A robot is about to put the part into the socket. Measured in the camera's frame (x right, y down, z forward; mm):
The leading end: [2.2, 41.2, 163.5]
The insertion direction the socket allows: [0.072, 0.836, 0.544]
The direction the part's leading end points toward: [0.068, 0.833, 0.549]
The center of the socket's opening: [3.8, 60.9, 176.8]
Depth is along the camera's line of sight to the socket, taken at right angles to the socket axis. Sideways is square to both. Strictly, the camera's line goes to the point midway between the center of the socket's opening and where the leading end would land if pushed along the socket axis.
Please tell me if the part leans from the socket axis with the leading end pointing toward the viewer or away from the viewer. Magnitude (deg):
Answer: 0°

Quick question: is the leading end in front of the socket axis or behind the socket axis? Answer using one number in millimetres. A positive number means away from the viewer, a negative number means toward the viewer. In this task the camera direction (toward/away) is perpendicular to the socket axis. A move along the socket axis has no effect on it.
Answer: -0.5

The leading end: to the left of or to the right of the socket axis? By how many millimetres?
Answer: 0.1 mm right
